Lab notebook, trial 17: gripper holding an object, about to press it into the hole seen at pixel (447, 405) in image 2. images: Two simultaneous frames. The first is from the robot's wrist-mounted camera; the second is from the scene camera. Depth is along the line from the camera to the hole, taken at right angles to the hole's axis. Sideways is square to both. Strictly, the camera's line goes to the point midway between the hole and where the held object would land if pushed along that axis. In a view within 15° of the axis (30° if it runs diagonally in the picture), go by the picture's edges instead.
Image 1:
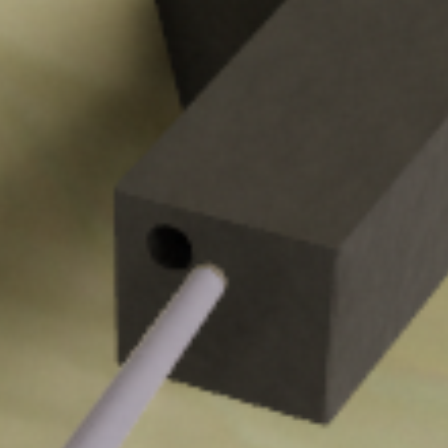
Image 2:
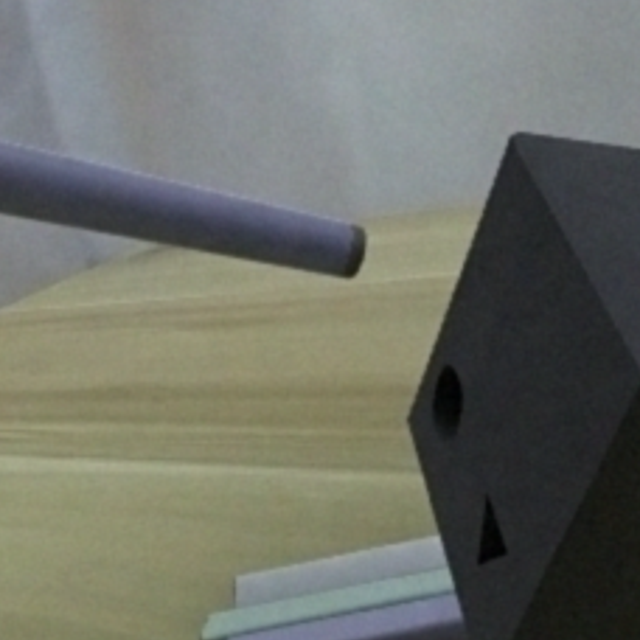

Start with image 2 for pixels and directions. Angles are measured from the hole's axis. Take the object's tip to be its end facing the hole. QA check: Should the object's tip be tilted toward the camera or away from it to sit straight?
The tip should be tilted 2° toward the camera.

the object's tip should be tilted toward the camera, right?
yes

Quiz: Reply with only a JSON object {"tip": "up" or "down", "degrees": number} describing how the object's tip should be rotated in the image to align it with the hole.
{"tip": "up", "degrees": 6}

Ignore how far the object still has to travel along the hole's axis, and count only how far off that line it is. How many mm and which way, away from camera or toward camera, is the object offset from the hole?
2.7 mm toward the camera.

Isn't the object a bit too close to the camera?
Yes

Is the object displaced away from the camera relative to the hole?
No

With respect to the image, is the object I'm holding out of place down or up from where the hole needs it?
up

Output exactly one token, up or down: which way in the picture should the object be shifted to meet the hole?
down

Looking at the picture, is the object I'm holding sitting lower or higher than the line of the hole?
higher
